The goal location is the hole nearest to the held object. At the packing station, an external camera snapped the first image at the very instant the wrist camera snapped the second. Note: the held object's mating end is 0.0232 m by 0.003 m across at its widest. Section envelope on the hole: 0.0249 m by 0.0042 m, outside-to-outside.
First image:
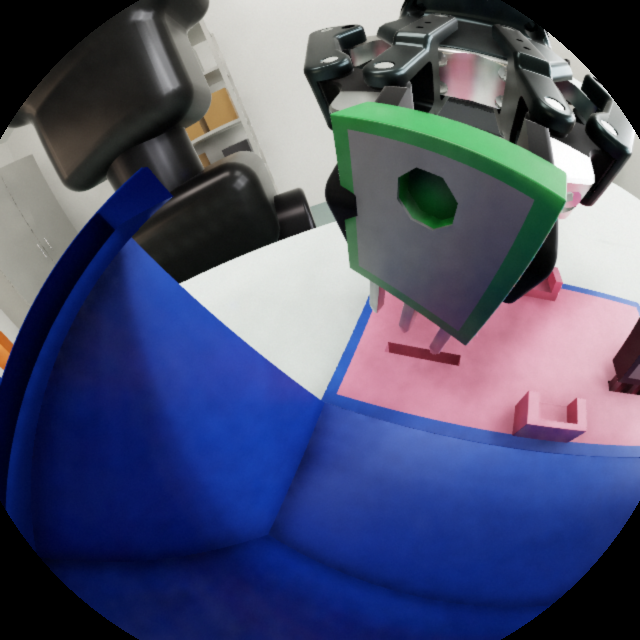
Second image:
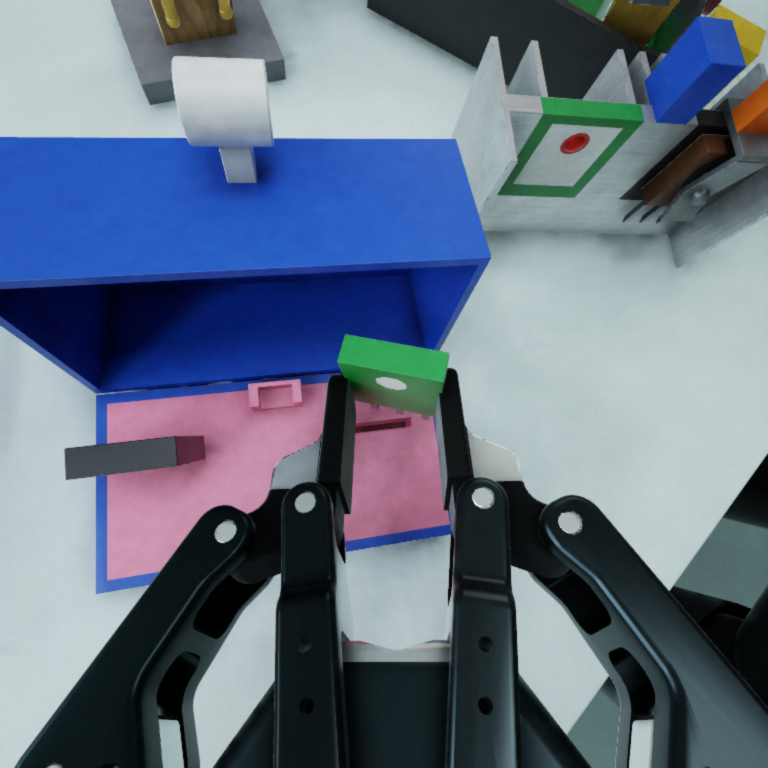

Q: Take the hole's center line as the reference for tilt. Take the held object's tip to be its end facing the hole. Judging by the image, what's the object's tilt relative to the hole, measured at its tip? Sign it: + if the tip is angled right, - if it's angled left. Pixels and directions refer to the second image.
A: 13°
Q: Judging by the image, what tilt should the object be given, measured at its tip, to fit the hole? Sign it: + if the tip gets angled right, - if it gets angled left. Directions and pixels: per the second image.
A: -13°
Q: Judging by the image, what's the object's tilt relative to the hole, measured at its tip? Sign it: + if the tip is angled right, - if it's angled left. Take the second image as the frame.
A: 13°
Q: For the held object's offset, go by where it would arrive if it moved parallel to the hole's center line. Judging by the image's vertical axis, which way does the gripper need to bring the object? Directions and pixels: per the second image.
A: Down
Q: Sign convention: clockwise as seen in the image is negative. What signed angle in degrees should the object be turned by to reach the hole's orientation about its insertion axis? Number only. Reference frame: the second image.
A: 21
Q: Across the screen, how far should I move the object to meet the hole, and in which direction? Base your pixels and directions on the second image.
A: 5.1 mm to the left
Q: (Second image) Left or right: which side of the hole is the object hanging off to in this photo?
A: right
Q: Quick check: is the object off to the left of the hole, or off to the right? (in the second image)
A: It's off to the right.
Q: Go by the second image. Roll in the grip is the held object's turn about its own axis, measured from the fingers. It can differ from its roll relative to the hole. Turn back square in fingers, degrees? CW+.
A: -15°
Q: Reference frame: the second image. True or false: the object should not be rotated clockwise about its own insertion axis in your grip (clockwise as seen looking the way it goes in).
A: True
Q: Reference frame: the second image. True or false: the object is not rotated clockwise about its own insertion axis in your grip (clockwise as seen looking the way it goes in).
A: False
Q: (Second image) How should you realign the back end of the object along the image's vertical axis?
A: Tilt it down
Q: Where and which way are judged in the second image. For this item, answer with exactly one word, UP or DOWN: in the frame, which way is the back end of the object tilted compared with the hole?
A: UP
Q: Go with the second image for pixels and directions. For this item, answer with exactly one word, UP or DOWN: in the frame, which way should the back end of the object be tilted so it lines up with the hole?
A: DOWN
